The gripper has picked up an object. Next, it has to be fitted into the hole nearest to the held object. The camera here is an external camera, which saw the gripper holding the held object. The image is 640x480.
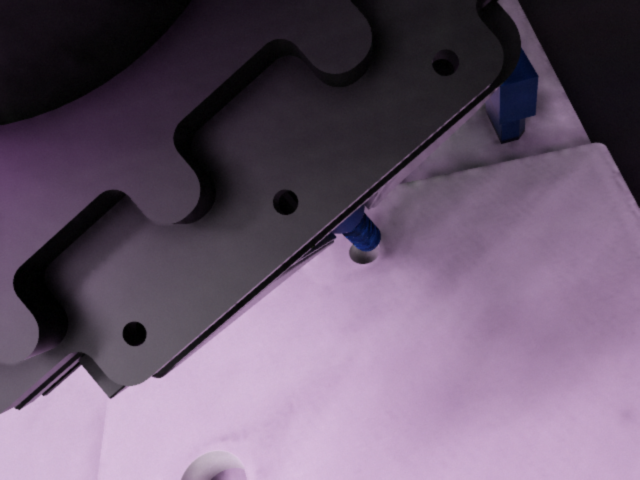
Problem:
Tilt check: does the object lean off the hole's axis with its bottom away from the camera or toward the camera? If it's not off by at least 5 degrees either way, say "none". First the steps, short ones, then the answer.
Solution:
Bottom at (367, 237)
10 mm back along its center line: (355, 225)
If it were straight, that would be at (361, 215)
The difference has a component of 6.6 px toward the camera
At about 2.97 px/mm, that's 6.6 / 2.97 = 2.2 mm
Its tail end leans asin(2.2 / 10) = 13° that way, so its bottom points away from the camera
=> away
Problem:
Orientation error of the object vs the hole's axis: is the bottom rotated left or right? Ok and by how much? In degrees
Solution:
13 degrees right
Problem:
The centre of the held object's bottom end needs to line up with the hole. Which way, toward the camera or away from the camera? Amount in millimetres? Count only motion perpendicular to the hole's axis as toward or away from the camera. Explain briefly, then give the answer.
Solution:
Bottom at (367, 237), hole at (364, 250)
Gap along the axis ≈ 8.8 mm
Pushed straight in, it lands at (372, 256)
Its miss has a component of 7.1 px toward the camera
Scale that way ≈ 2.83 px/mm
Offset = 7.1 / 2.83 = 2.5 mm
=> 2.5 mm away
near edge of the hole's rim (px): (367, 262)
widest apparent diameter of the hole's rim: 30 px
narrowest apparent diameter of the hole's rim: 24 px
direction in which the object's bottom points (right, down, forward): [0.38, 0.33, 0.86]
